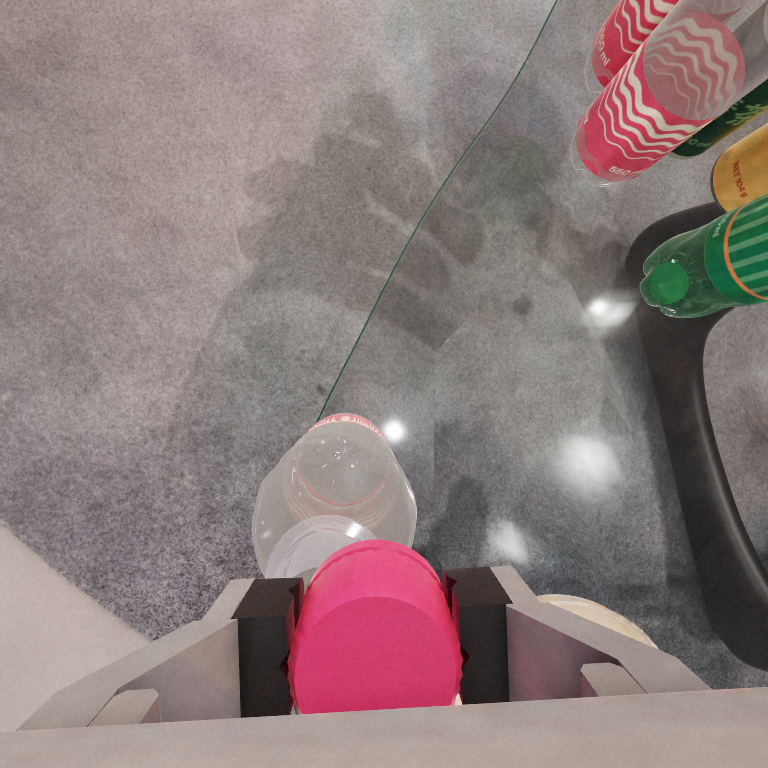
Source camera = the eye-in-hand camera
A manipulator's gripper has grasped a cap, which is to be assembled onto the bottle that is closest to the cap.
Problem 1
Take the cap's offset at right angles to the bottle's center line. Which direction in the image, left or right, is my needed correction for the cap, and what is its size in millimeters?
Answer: Left, 12 mm
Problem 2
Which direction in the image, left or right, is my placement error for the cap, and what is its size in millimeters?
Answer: Right, 12 mm
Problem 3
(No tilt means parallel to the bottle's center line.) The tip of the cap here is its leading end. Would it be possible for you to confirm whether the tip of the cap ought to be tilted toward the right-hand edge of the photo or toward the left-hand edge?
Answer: It ought to be tilted toward the left-hand edge.
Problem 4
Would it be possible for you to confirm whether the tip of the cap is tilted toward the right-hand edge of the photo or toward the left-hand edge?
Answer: It is tilted toward the right-hand edge.
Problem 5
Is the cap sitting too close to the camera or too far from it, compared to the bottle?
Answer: Too close
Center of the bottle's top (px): (322, 614)
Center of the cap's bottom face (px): (375, 611)
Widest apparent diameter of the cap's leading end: 145 px
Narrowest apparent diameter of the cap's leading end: 142 px
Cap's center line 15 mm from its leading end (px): (375, 659)
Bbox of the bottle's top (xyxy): [264, 557, 378, 671]
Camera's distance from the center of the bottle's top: 10.4 cm
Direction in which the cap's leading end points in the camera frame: [-0.03, 0.00, 1.00]
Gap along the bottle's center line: 5 mm
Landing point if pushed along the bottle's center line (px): (374, 599)
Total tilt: 3°
